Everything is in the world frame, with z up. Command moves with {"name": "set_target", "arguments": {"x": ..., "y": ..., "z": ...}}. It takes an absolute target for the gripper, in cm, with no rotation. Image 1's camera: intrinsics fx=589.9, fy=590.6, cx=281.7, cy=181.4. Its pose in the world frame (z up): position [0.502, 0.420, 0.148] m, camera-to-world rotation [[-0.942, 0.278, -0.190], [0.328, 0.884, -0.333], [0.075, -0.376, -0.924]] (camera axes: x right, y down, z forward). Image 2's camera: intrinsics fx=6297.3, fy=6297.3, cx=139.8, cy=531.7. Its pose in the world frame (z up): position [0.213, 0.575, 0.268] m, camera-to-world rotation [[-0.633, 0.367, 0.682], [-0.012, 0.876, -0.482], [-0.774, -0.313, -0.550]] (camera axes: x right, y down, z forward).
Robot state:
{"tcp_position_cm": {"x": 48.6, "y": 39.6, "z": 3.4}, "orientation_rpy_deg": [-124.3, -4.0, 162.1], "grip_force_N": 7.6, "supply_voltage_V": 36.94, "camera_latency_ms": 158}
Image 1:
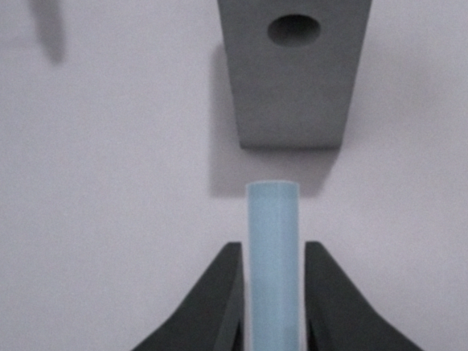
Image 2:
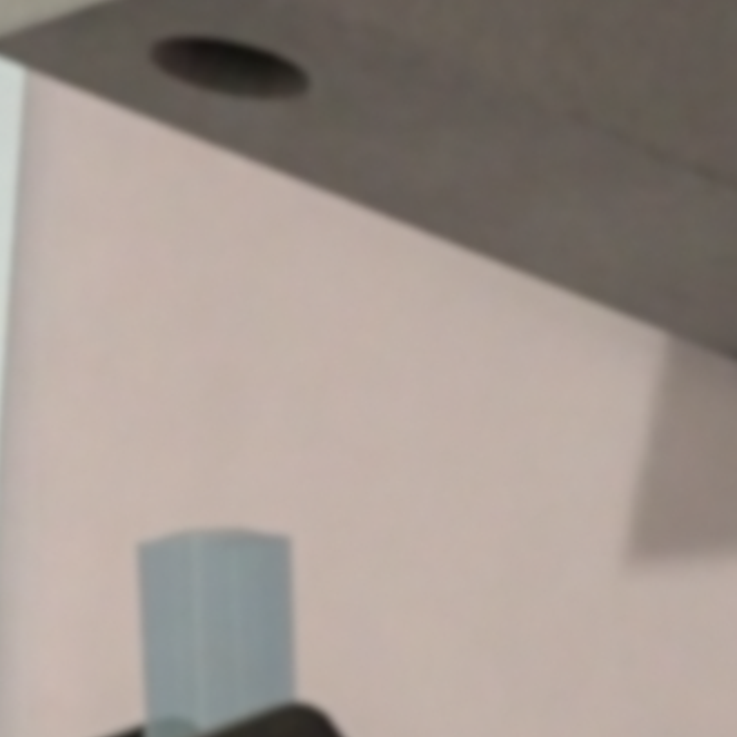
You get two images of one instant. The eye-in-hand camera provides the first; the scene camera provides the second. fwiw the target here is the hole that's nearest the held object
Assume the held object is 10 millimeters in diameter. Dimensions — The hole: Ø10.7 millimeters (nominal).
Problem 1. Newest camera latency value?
158 ms
